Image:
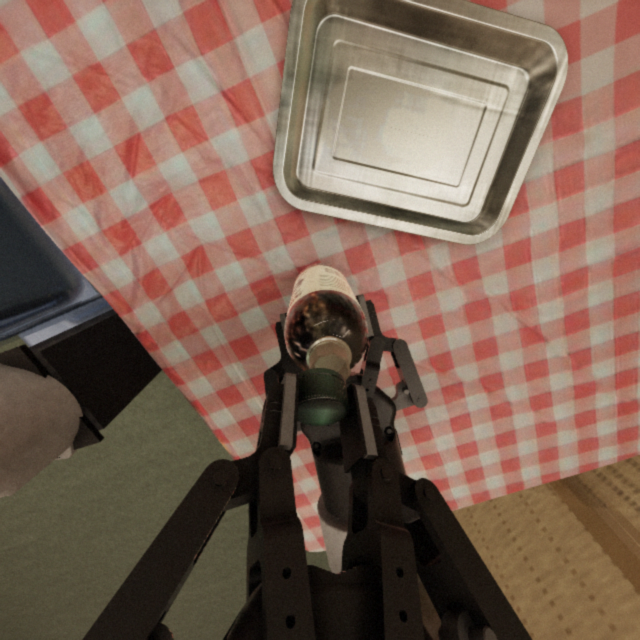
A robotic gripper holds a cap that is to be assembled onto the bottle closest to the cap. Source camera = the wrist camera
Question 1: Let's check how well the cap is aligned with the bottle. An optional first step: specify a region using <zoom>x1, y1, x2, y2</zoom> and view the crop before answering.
<zoom>270, 340, 370, 440</zoom>
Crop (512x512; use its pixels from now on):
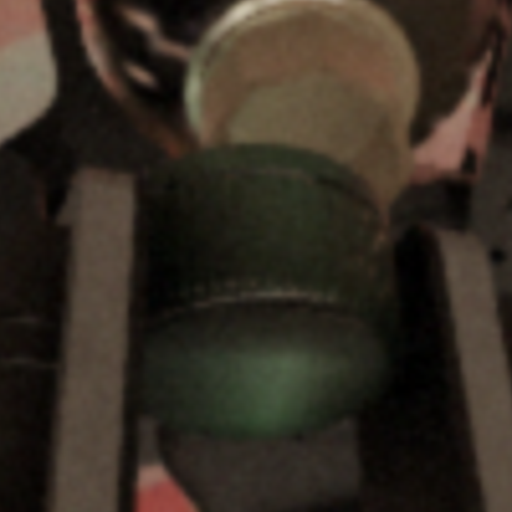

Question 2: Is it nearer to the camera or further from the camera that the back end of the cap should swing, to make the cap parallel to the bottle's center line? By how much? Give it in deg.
20° nearer

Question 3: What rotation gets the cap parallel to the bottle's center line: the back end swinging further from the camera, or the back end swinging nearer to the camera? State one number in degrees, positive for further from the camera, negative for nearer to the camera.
-20

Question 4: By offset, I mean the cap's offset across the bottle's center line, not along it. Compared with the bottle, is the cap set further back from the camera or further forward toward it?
Further back

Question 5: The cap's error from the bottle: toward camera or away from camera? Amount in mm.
Away from camera, 2.9 mm.

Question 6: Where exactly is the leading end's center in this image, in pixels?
(249, 227)

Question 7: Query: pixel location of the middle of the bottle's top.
(309, 157)

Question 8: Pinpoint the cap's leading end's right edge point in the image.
(386, 219)

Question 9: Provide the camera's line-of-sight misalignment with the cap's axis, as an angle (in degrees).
55

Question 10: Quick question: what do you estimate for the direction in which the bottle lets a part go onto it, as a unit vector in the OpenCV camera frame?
[-0.02, -0.36, 0.93]

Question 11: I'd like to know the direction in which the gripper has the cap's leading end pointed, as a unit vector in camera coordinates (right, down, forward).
[-0.03, -0.66, 0.75]

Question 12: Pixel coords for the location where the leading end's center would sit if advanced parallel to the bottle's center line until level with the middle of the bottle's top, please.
(248, 184)

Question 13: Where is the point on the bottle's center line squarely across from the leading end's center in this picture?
(314, 199)
